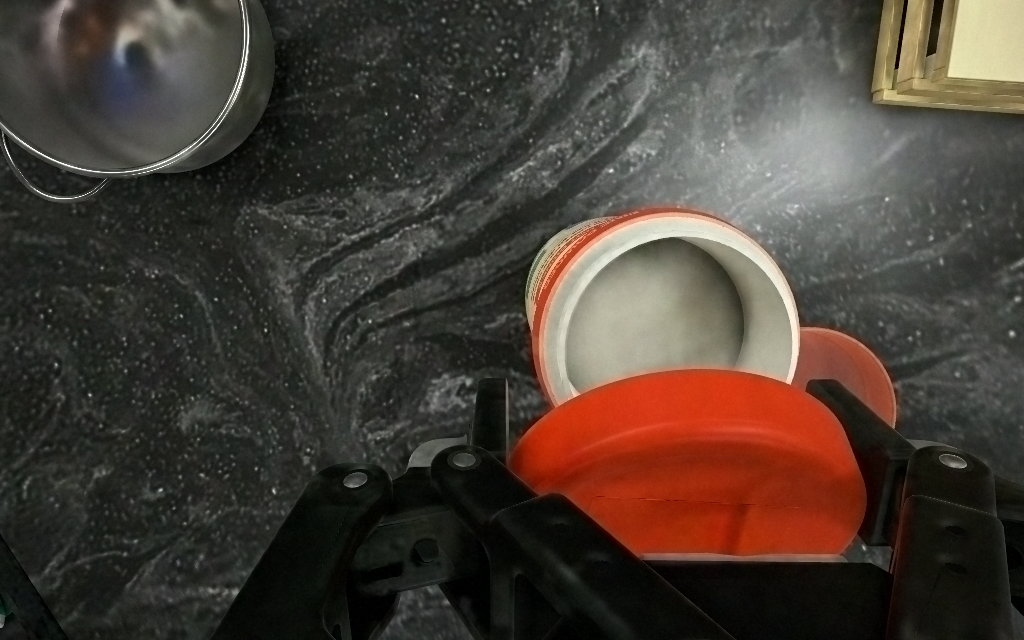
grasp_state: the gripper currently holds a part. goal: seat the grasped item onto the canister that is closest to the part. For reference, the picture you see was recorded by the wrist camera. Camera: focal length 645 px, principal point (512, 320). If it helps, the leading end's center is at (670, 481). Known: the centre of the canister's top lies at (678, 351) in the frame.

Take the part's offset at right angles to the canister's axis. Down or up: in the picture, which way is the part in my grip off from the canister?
down

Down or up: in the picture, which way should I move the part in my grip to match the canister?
up

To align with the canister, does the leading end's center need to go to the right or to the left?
right

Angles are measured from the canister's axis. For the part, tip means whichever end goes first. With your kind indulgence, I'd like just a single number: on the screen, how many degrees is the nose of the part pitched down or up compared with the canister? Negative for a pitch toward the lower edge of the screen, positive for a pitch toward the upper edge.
+34.8°

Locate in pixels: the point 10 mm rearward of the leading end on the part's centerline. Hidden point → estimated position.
(678, 522)

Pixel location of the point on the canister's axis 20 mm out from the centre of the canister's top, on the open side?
(701, 366)

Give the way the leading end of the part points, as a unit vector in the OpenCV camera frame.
[0.01, -0.68, 0.74]

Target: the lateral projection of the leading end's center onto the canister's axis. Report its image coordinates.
(718, 378)

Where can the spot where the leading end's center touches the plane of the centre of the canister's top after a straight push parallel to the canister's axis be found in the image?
(640, 436)
